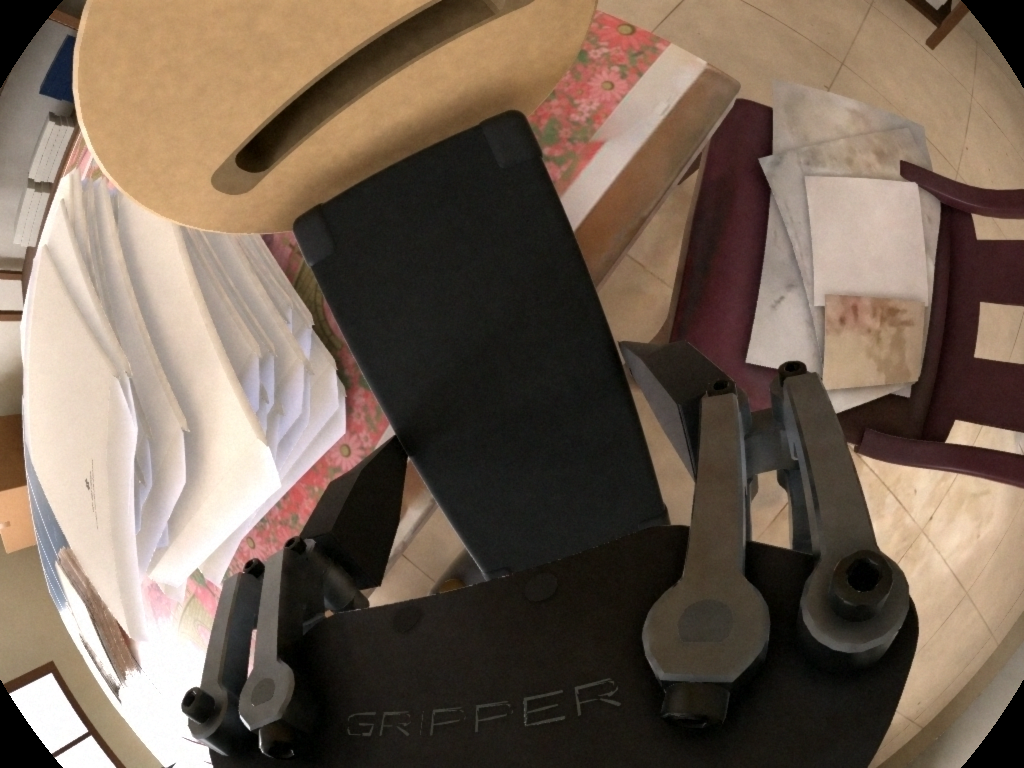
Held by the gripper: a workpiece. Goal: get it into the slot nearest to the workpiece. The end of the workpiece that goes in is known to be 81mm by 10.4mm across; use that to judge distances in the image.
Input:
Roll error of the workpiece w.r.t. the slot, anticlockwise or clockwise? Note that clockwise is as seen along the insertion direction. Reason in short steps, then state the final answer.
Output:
Across its leading end, its midline runs from [293, 220] to [516, 107]
Matched to the slot, that would run from [299, 220] to [515, 103]
So it's rolled about 5° clockwise
=> Clockwise

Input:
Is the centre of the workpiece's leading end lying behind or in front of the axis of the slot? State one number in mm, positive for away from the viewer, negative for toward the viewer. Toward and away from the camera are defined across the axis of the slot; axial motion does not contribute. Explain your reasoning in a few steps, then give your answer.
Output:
Leading end at [396, 160], slot at [358, 73]
Gap along the axis ≈ 9.4 mm
Pushed straight in, it lands at [387, 140]
Its miss has a component of 72.2 px away from the viewer
Scale that way ≈ 2.31 px/mm
Offset = 72.2 / 2.31 = 31.3 mm
=> 31.3

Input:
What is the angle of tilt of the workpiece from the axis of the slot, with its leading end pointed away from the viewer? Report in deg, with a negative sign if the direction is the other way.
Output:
-21

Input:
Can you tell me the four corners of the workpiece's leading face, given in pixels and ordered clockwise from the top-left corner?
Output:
[287, 220], [516, 103], [516, 111], [299, 220]

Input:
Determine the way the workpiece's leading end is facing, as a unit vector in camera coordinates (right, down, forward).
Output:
[-0.39, -0.87, -0.31]

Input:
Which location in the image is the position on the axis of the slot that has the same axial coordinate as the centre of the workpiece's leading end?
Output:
[367, 94]
